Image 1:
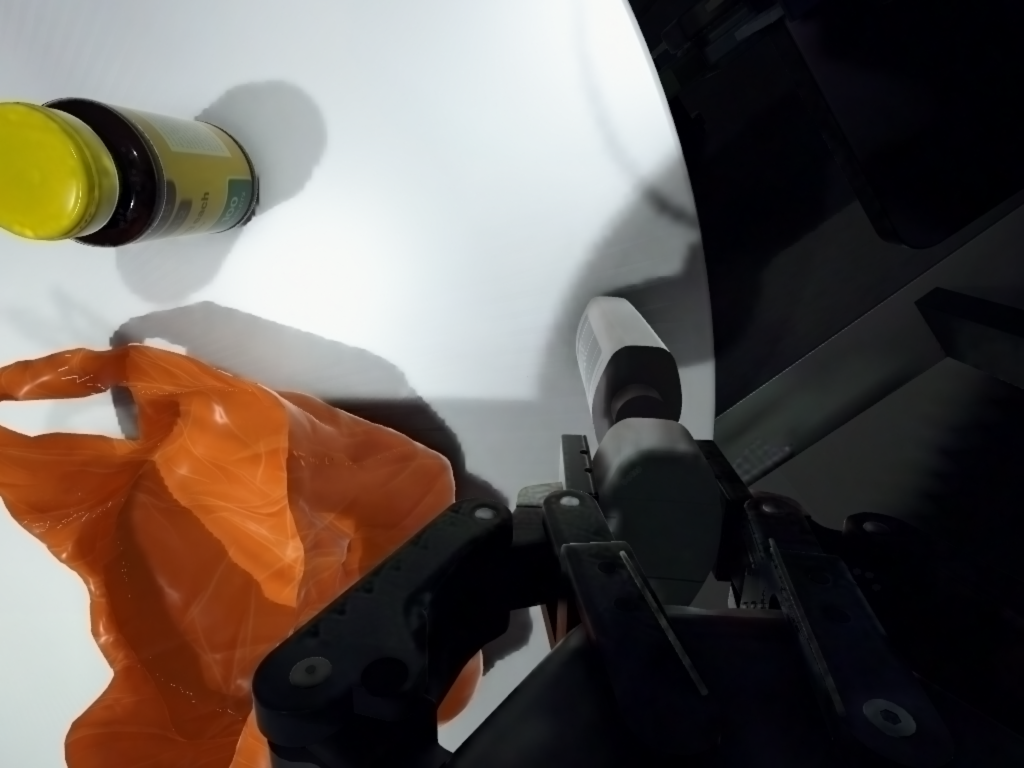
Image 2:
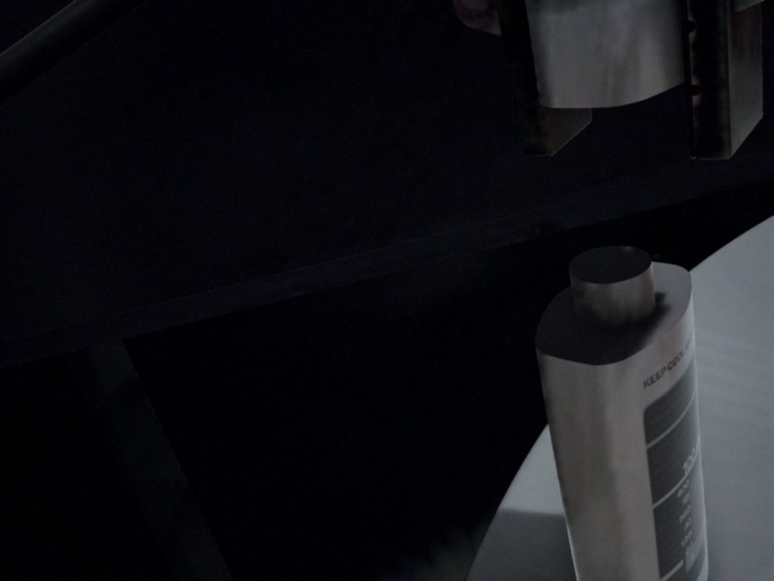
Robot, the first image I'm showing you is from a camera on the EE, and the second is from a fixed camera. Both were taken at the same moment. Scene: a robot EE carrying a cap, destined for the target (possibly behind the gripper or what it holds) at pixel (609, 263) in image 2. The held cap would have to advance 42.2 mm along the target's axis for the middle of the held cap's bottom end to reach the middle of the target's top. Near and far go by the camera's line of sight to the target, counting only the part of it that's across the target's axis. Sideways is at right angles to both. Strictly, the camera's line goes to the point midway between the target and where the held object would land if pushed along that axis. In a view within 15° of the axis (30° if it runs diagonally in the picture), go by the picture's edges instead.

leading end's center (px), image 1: (641, 496)
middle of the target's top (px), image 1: (642, 420)

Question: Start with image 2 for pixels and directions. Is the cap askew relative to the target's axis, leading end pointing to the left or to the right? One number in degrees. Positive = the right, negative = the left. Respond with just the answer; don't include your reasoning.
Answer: 0

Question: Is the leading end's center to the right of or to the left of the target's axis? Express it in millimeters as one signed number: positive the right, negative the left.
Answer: 8.5

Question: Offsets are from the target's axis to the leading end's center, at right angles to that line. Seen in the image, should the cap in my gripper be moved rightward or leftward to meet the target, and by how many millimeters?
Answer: Leftward, 8.5 mm
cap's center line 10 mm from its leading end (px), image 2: (628, 16)
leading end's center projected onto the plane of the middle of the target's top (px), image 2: (648, 255)
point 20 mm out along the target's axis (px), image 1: (653, 445)
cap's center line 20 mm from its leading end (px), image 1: (655, 538)
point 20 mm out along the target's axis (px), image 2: (600, 181)
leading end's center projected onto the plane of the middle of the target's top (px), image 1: (620, 433)
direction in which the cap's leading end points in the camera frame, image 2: [0.24, 0.86, 0.46]
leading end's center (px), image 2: (633, 68)
